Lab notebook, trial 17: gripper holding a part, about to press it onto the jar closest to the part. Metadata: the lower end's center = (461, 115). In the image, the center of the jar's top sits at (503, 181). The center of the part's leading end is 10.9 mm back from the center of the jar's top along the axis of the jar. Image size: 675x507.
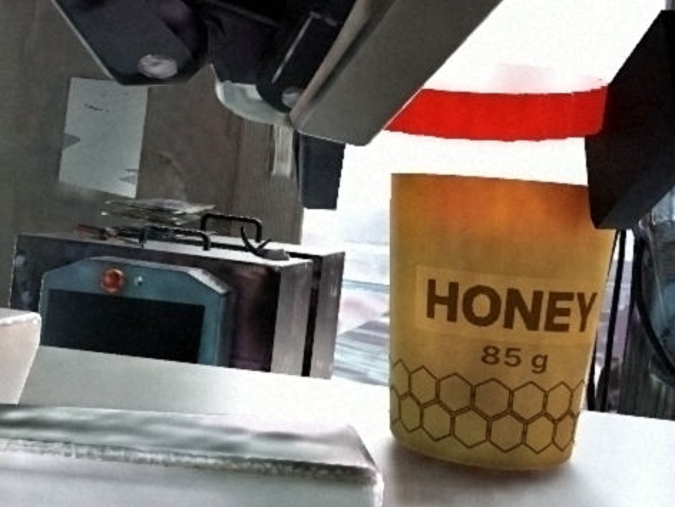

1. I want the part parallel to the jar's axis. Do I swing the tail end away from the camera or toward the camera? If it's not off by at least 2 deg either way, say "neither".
Away
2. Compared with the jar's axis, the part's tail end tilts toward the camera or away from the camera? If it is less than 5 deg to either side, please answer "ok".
Toward
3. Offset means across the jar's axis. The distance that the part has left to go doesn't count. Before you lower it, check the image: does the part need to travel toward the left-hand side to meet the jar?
No
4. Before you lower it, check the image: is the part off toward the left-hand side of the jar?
Yes
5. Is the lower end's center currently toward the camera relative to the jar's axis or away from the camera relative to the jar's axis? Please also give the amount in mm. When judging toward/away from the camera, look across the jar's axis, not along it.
Hard to tell from this view: somewhere between 23.0 mm toward and 6.0 mm away. A closer look or another angle would help.
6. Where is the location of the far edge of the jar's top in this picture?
(500, 184)
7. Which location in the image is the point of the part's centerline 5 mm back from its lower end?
(463, 88)
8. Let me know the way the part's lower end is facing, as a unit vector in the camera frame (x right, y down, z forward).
[-0.03, 0.96, 0.28]
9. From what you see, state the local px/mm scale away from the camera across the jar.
0.2
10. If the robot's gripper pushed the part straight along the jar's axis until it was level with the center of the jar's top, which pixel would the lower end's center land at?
(455, 174)
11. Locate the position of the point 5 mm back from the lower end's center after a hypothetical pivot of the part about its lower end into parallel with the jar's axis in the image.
(463, 88)
